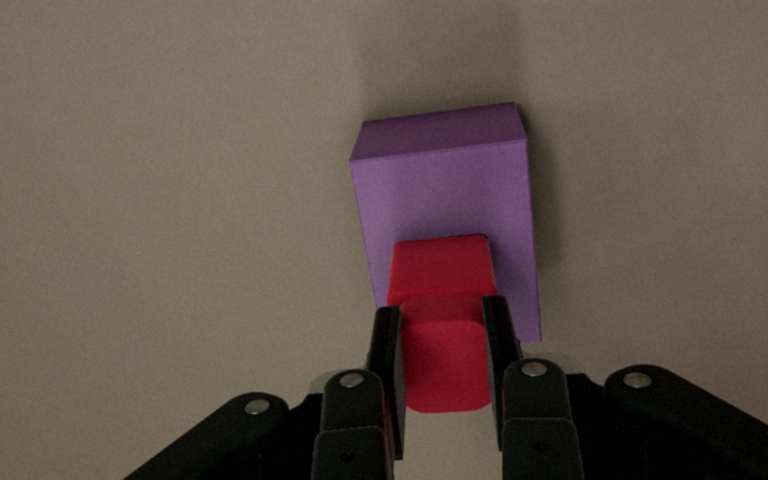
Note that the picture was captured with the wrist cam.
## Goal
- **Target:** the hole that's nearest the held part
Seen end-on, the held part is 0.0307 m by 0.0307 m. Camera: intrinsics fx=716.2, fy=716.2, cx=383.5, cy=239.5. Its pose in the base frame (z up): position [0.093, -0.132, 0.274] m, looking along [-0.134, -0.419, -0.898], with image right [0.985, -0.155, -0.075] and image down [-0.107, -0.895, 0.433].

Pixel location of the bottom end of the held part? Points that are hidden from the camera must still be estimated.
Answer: (443, 281)
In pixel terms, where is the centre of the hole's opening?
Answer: (444, 280)
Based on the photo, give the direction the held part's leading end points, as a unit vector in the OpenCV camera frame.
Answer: [0.07, -0.35, 0.94]
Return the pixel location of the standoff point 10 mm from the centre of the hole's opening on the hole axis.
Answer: (444, 295)
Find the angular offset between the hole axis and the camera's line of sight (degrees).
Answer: 29 degrees
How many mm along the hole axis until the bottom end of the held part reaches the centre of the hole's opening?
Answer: 4 mm
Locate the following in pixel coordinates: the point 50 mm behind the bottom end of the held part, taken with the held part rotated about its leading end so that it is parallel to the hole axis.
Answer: (443, 373)
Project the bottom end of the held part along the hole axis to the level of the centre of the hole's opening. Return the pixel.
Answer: (443, 275)
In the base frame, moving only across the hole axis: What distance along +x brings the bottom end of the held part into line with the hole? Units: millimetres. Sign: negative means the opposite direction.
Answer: 0
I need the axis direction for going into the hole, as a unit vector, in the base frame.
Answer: [0.00, 0.00, -1.00]
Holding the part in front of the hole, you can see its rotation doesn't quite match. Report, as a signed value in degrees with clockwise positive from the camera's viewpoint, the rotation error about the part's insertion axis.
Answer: +2 degrees
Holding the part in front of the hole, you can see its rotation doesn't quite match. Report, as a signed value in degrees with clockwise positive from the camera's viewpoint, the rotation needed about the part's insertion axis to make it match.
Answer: -2 degrees
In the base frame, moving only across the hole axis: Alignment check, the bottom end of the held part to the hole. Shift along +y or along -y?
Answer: -y
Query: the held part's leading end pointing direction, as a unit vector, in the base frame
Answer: [-0.02, -0.09, -1.00]
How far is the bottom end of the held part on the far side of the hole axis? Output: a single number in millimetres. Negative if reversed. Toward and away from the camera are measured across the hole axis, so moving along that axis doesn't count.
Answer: -2
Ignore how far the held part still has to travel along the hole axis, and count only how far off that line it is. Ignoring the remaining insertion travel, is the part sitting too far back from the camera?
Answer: No.
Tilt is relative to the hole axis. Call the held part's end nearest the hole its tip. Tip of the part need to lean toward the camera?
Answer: Yes
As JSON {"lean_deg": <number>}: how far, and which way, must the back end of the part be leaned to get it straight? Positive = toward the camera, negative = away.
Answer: {"lean_deg": -5}
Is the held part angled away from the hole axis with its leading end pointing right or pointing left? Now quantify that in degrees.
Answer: Left, 1 degree
